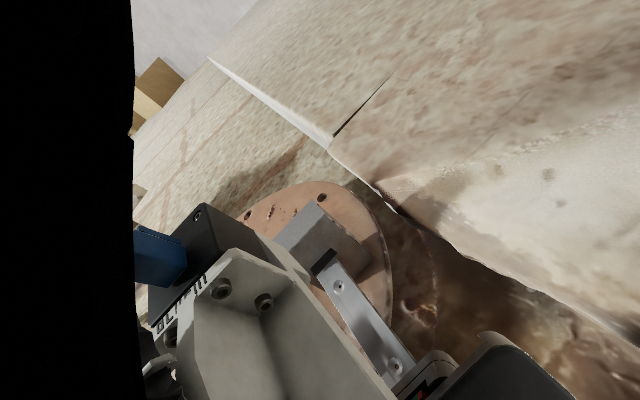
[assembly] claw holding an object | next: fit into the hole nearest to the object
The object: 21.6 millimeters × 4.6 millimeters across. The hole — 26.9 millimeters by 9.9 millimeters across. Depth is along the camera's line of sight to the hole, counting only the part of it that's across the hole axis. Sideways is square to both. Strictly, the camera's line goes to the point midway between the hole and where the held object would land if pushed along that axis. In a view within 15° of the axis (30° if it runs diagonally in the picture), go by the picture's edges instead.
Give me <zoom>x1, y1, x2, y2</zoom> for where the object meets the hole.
<zoom>240, 210, 400, 370</zoom>
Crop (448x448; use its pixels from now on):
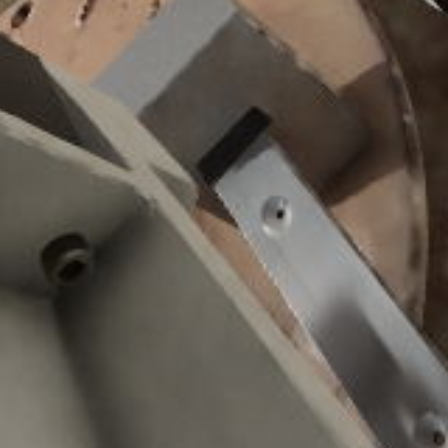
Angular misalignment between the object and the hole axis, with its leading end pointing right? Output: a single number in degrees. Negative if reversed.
-1
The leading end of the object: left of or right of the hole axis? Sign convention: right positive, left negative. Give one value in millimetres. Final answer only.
0.4
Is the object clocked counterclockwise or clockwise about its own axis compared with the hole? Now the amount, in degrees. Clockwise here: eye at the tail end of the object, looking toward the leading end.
counterclockwise, 4°
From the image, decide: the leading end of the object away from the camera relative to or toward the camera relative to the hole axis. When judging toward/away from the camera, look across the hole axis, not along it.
away
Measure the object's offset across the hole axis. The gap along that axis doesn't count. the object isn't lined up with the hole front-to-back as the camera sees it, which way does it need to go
forward, toward the camera
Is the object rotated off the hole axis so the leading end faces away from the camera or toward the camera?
toward
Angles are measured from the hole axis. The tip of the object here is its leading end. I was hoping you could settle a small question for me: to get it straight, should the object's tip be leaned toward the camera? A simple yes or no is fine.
No
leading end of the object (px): [242, 161]
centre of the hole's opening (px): [231, 146]
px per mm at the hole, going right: 3.5
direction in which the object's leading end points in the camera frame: [-0.45, -0.48, 0.75]
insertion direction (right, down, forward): [-0.41, -0.45, 0.79]
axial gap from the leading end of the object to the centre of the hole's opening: 3.0 mm
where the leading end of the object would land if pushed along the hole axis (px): [237, 154]
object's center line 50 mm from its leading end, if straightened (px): [335, 299]
